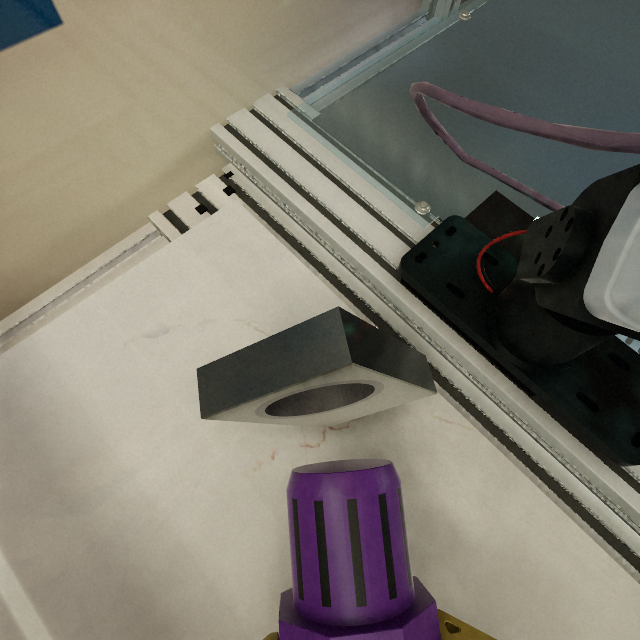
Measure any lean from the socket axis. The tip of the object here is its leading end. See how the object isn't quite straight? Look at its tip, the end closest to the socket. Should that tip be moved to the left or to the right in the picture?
Left

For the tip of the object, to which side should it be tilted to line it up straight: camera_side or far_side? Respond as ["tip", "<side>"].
["tip", "far_side"]

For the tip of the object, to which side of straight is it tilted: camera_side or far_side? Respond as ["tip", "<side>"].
["tip", "camera_side"]

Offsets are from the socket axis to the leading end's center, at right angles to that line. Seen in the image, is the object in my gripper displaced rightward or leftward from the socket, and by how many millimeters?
Rightward, 3.7 mm
